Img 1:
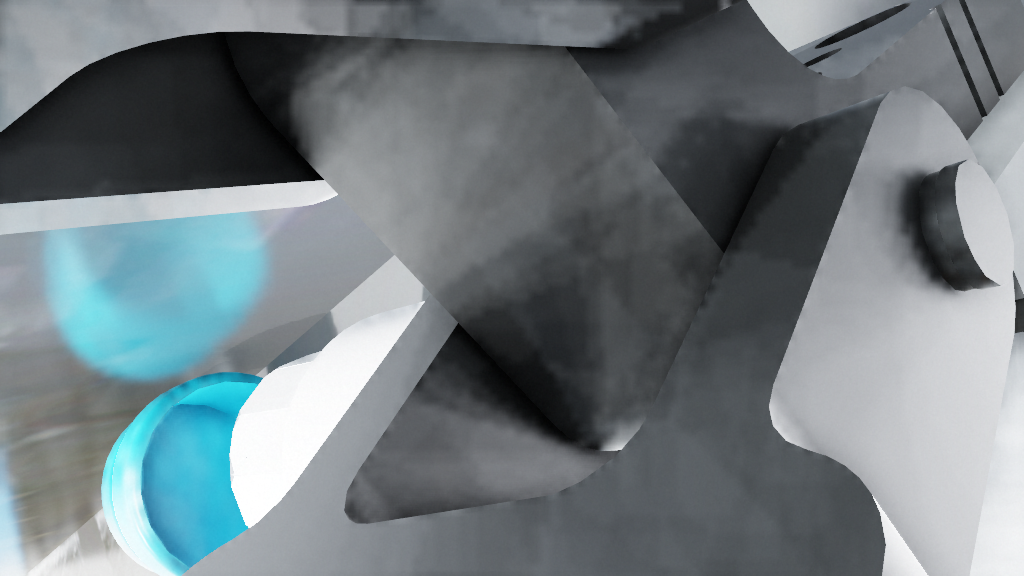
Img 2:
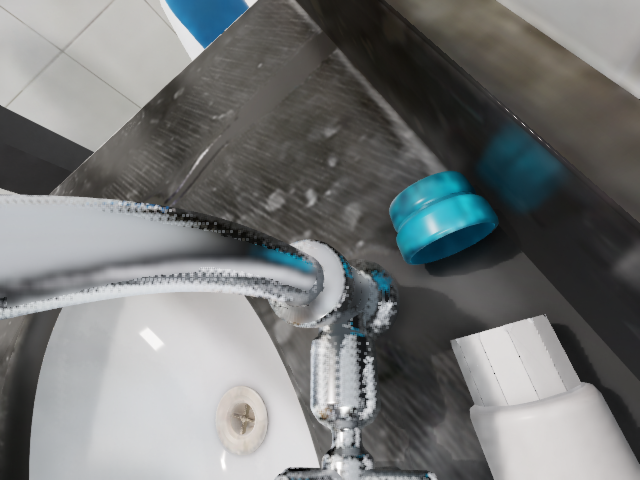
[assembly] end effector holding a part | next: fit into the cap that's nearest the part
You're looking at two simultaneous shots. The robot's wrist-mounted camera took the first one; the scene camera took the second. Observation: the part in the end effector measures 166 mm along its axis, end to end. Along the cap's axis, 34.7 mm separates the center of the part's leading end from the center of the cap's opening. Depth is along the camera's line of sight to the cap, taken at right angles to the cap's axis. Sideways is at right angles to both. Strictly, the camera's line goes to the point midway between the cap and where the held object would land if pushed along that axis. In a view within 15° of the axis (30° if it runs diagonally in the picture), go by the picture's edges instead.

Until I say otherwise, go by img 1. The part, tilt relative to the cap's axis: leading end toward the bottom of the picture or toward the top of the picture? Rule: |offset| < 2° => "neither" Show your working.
Leading end at (328, 459)
10 mm back along its center line: (360, 456)
If it were straight, that would be at (359, 453)
The difference has a component of 3.9 px toward the bottom of the picture
At about 6.73 px/mm, that's 3.9 / 6.73 = 0.6 mm
Its back end leans asin(0.6 / 10) = 3° that way, so its leading end points toward the top of the picture
Answer: Up
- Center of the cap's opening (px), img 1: (238, 478)
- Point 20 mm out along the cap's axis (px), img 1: (286, 468)
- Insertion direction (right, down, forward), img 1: [-0.59, 0.21, 0.78]
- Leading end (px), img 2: (495, 327)
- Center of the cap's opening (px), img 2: (451, 244)
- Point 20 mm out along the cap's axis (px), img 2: (475, 290)
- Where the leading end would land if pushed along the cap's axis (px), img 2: (451, 244)
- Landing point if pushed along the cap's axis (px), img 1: (239, 476)
